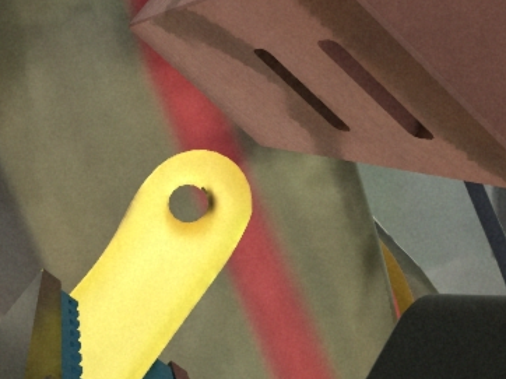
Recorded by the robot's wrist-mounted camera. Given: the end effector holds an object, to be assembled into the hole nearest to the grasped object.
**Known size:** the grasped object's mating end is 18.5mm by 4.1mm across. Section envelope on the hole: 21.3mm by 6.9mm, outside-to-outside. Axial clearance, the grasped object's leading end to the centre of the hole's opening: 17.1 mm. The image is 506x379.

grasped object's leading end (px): [229, 159]
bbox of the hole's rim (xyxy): [254, 48, 349, 131]
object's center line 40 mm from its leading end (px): [91, 357]
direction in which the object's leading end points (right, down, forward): [0.57, -0.82, 0.03]
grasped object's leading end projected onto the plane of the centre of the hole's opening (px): [293, 80]
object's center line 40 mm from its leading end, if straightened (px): [77, 347]
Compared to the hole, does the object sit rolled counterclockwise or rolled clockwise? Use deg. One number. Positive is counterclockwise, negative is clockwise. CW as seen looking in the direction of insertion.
19
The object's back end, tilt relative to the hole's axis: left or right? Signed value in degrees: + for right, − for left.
4
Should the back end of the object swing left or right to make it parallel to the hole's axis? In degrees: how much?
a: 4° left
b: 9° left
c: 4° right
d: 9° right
a
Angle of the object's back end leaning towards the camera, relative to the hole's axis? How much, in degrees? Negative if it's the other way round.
0
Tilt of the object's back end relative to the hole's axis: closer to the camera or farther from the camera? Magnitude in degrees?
0°
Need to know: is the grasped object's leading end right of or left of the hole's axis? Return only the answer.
left
